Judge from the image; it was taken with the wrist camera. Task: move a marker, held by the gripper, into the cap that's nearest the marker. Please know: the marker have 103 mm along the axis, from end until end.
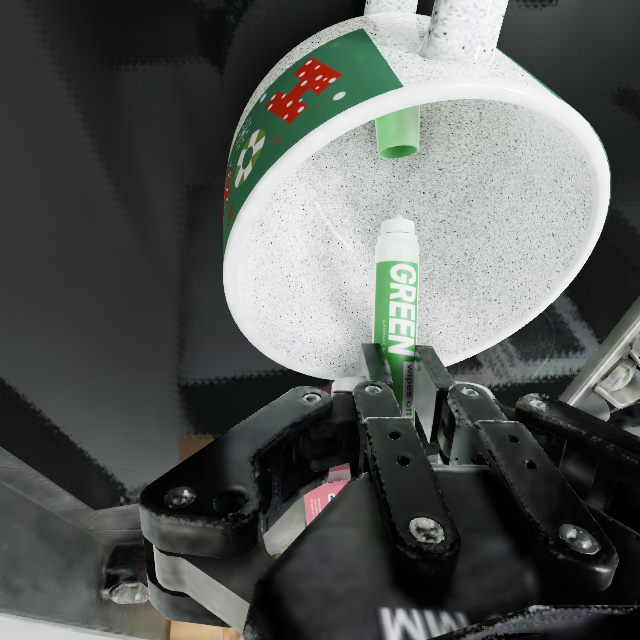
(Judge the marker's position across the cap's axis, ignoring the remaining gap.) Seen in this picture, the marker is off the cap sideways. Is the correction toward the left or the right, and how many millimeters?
Toward the right, 1 mm

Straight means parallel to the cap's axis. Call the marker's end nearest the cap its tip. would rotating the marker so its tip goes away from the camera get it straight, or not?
no

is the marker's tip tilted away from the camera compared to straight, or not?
yes

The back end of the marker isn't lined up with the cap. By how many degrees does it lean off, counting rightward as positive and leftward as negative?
-4°

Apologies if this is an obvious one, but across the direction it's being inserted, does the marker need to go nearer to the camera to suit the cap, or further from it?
nearer

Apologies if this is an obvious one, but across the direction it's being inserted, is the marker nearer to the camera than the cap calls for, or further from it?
further
